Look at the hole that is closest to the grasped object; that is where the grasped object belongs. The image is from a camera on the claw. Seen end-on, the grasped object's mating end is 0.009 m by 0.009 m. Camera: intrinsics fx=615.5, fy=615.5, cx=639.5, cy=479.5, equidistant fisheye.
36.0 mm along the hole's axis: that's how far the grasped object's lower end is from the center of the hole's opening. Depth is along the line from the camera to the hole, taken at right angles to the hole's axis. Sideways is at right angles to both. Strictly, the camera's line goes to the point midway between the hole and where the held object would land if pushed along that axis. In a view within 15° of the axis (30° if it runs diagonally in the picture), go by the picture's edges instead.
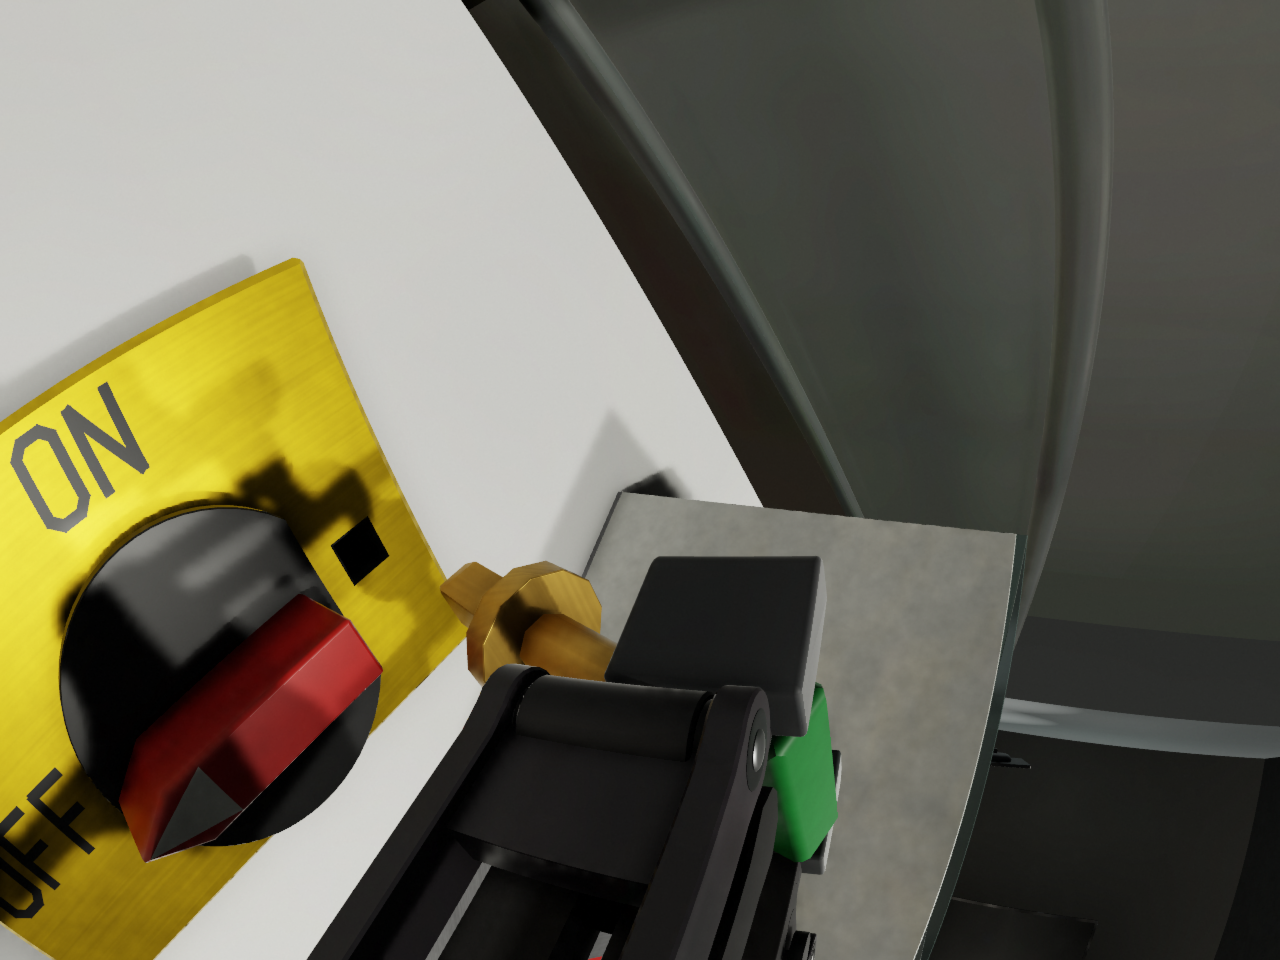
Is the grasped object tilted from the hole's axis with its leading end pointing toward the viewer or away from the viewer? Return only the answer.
Away
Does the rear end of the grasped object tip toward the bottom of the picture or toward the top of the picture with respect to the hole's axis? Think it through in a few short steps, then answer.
Leading end at [460, 587]
50 mm back along its center line: [652, 705]
If it were straight, that would be at [689, 652]
The difference has a component of 59.5 px toward the bottom of the picture
At about 7.12 px/mm, that's 59.5 / 7.12 = 8.4 mm
Its rear end leans asin(8.4 / 50) = 10° that way, so its leading end points toward the top of the picture
=> Down
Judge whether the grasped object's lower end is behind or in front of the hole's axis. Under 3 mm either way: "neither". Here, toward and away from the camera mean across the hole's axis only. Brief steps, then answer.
Leading end at [460, 587], hole at [360, 550]
Gap along the axis ≈ 36.0 mm
Pushed straight in, it lands at [366, 555]
Its miss has a component of 6.7 px away from the viewer
Scale that way ≈ 3.58 px/mm
Offset = 6.7 / 3.58 = 1.9 mm
=> neither
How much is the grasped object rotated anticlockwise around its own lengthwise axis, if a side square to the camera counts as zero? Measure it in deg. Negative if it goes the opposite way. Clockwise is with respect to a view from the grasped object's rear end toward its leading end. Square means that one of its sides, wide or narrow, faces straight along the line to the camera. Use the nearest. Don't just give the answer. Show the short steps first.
Across its leading end, its midline runs from [445, 600] to [475, 574]
Square to the camera, that would run from [449, 604] to [471, 570]
So it's rolled about 19° clockwise
=> -19
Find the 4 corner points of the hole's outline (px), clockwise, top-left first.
[333, 546], [367, 519], [386, 555], [355, 582]
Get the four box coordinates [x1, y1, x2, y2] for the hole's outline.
[333, 519, 386, 582]
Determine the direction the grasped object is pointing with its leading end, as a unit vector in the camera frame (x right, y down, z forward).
[-0.72, -0.20, 0.67]
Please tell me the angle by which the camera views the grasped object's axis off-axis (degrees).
37°
